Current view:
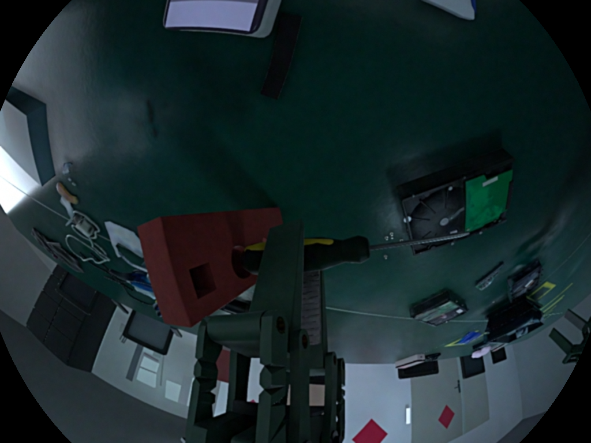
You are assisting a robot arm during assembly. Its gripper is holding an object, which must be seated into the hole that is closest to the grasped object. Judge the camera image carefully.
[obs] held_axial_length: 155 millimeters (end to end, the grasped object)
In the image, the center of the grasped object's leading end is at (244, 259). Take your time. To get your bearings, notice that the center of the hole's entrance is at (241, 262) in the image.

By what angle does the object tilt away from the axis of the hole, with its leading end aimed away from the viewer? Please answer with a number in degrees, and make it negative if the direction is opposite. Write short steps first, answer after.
If it were straight, the object would be seen about 56° from end-on
It's seen about 51° from end-on
Its rear end leans 56 - 51 = 5° toward the viewer, so its leading end points away from the viewer
Answer: 5

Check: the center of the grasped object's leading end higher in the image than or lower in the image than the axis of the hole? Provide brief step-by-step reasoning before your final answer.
Leading end at (244, 259), hole at (241, 262)
Gap along the axis ≈ 1.1 mm
Pushed straight in, it lands at (243, 259)
Its miss has a component of 2.2 px toward the top of the picture
Scale that way ≈ 1.3 px/mm
Offset = 2.2 / 1.3 = 1.7 mm
Answer: higher

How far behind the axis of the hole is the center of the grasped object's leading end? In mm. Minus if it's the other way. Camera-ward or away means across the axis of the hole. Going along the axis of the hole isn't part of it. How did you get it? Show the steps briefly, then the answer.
Leading end at (244, 259), hole at (241, 262)
Gap along the axis ≈ 1.1 mm
Pushed straight in, it lands at (243, 259)
Its miss has a component of 1.7 px away from the viewer
Scale that way ≈ 0.74 px/mm
Offset = 1.7 / 0.74 = 2.3 mm
Answer: 2.3

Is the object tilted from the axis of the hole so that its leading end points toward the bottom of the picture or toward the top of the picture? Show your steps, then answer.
Leading end at (244, 259)
50 mm back along its center line: (303, 255)
If it were straight, that would be at (305, 249)
The difference has a component of 5.6 px toward the bottom of the picture
At about 1.5 px/mm, that's 5.6 / 1.5 = 3.7 mm
Its rear end leans asin(3.7 / 50) = 4° that way, so its leading end points toward the top of the picture
Answer: up
